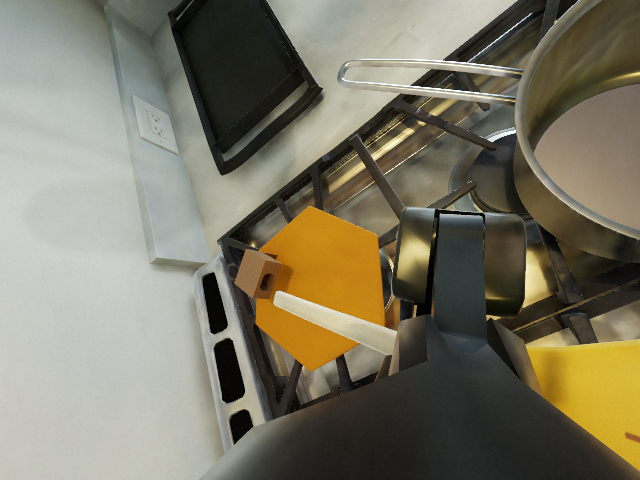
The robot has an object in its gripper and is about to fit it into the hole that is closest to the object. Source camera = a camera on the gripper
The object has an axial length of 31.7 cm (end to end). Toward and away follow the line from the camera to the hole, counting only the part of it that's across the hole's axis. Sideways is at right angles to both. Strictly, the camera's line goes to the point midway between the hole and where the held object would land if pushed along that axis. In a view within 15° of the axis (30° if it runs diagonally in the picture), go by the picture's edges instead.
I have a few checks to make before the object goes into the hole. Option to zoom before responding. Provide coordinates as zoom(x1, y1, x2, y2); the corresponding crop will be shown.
zoom(240, 240, 340, 340)
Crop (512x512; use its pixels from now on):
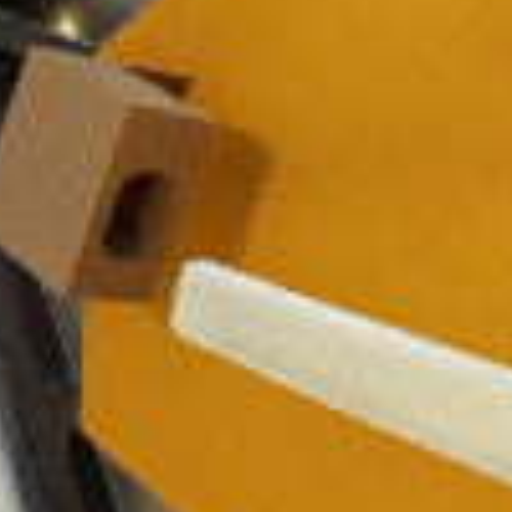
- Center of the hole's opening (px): (138, 215)
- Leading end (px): (187, 295)
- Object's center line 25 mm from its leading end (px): (256, 322)
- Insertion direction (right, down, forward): [-0.66, -0.26, 0.71]
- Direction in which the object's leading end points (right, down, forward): [-0.63, -0.04, 0.78]
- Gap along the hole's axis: 27.5 mm
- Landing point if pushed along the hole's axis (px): (115, 242)
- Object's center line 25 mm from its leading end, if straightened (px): (261, 350)

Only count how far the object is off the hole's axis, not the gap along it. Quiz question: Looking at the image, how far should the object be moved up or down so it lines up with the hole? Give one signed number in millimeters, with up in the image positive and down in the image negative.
+7.1 mm

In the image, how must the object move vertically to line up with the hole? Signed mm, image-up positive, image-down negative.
+7.1 mm

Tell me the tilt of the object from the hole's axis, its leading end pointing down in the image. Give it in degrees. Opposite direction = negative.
8

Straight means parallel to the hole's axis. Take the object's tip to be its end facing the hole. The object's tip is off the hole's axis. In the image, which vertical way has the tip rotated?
Down

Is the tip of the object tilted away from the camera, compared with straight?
Yes

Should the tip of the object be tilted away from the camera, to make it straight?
No
